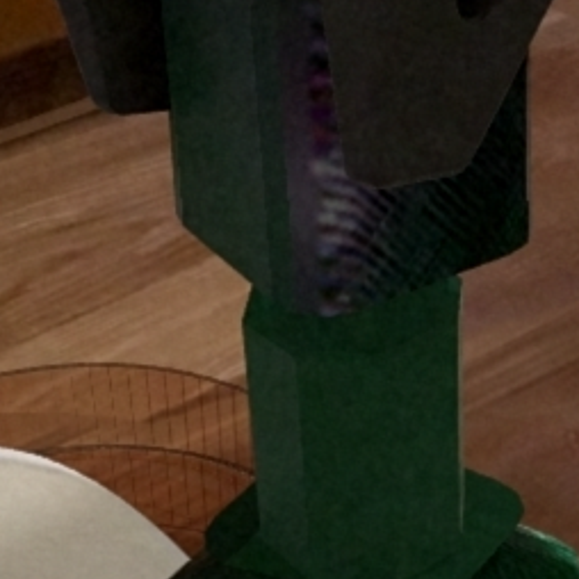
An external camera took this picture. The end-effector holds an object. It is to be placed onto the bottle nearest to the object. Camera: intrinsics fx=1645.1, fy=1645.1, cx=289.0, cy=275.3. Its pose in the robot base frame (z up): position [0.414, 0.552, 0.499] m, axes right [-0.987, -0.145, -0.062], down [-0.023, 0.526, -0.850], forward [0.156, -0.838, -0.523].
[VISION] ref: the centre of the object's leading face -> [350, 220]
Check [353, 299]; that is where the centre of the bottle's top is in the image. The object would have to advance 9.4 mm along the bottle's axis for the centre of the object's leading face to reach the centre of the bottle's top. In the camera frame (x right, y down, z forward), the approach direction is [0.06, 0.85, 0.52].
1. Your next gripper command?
It's lined up and straight, so slide it straight on.

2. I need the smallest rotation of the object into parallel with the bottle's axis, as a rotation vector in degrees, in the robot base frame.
[-1, 0, 0]

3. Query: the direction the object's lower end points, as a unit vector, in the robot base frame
[0.00, 0.02, -1.00]

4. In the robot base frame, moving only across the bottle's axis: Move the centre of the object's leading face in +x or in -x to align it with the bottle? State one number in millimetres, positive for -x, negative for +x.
0

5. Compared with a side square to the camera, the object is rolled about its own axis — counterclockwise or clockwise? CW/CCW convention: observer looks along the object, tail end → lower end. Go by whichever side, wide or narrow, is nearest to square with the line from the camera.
Counterclockwise

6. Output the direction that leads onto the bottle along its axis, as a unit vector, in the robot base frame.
[0.00, 0.00, -1.00]

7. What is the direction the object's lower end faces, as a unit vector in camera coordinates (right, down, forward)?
[0.06, 0.86, 0.51]

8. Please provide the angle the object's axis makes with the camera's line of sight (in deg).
61.5

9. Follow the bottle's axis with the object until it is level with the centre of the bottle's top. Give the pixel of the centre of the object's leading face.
[354, 299]
